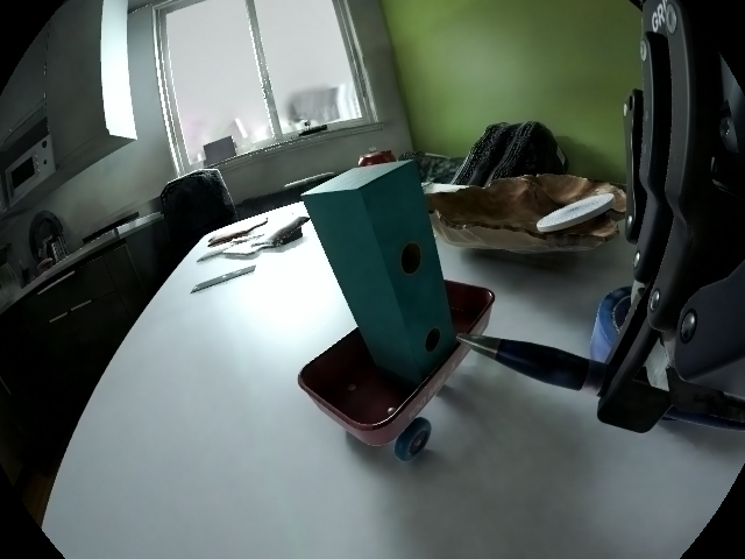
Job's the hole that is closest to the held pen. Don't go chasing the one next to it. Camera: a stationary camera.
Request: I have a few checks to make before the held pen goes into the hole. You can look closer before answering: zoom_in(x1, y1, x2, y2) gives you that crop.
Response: zoom_in(380, 260, 540, 420)
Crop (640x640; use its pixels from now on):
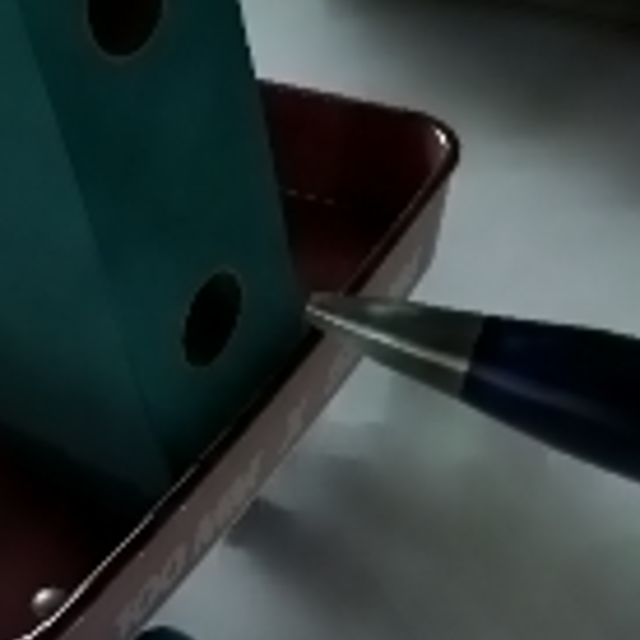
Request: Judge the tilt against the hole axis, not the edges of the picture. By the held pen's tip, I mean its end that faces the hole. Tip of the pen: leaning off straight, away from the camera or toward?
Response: Toward
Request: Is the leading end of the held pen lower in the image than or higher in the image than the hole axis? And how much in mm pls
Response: Higher, 3.9 mm
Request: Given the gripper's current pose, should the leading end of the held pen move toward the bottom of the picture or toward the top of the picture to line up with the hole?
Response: Down
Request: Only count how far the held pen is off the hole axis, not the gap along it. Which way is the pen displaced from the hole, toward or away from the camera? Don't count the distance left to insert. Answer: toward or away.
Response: toward
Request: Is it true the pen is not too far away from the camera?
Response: Yes
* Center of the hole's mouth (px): [212, 319]
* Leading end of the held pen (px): [309, 306]
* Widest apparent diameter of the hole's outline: 102 px
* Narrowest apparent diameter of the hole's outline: 49 px
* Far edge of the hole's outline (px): [235, 326]
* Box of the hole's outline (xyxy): [182, 270, 240, 367]
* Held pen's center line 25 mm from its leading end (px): [588, 393]
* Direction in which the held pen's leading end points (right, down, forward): [-0.80, -0.22, 0.55]
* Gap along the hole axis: 10.7 mm
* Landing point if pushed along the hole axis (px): [208, 273]
